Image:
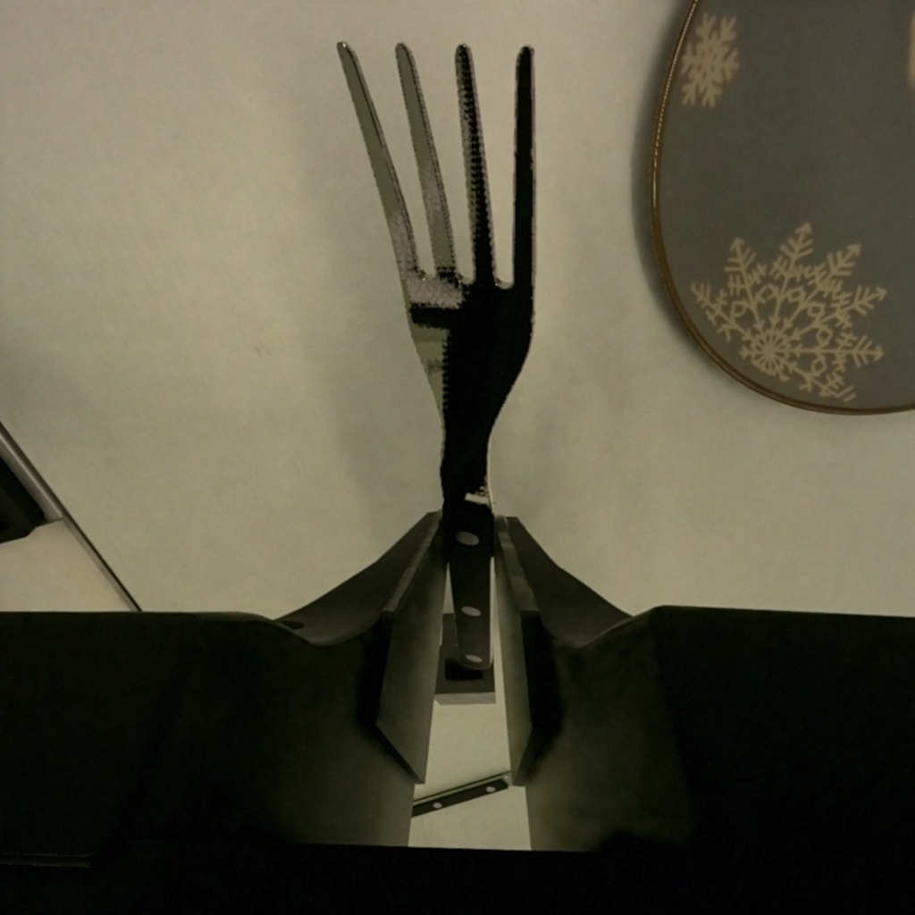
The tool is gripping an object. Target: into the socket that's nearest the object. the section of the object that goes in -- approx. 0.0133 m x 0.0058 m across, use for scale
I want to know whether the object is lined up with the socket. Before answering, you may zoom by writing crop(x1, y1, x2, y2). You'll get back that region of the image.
crop(420, 600, 540, 720)
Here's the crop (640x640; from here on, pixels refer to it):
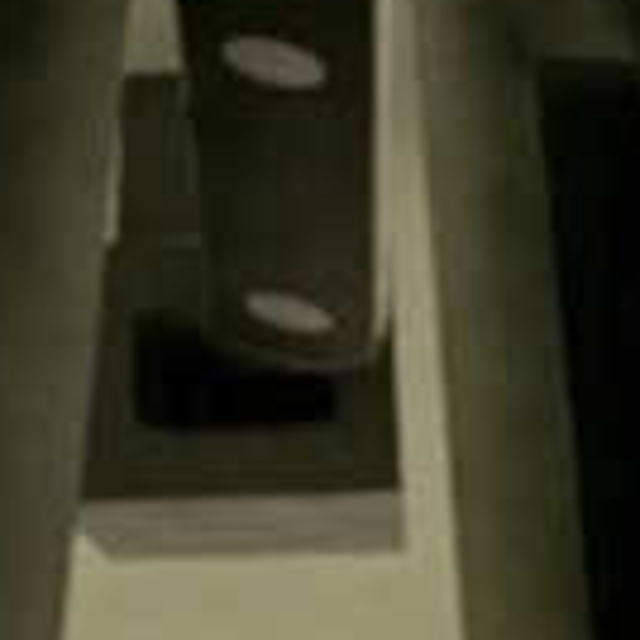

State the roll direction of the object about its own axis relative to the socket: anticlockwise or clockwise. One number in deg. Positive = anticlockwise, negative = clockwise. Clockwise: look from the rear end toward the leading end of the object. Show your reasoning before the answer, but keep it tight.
Across its leading end, its midline runs from [248, 317] to [352, 342]
Matched to the socket, that would run from [246, 331] to [353, 328]
So it's rolled about 15° clockwise
Answer: -15

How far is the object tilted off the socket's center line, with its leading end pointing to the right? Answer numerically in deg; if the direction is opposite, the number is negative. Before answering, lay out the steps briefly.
Leading end at [300, 329]
50 mm back along its center line: [288, 74]
If it were straight, that would be at [271, 207]
The difference has a component of 18.0 px to the right
At about 15.75 px/mm, that's 18.0 / 15.75 = 1.1 mm
Its rear end leans asin(1.1 / 50) = 1° that way, so its leading end points to the left
Answer: -1

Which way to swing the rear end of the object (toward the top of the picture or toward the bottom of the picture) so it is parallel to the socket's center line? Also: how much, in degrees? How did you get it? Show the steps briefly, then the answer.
Leading end at [300, 329]
50 mm back along its center line: [288, 74]
If it were straight, that would be at [271, 207]
The difference has a component of 134.9 px toward the top of the picture
At about 16.05 px/mm, that's 134.9 / 16.05 = 8.4 mm
Its rear end leans asin(8.4 / 50) = 10° that way, so its leading end points toward the bottom of the picture
Answer: Down, 10 degrees

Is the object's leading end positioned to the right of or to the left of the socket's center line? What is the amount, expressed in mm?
Right, 6.1 mm

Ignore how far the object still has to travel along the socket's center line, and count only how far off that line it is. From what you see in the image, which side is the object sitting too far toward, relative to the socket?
The right
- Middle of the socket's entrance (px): [233, 366]
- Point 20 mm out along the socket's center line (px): [219, 329]
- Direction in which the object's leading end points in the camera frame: [0.04, 0.63, 0.78]

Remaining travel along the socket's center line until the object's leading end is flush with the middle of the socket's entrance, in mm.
Can't tell exactly when looking along the axis: probably 0 to 23 mm. A look from the side would help.
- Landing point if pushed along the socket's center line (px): [306, 359]
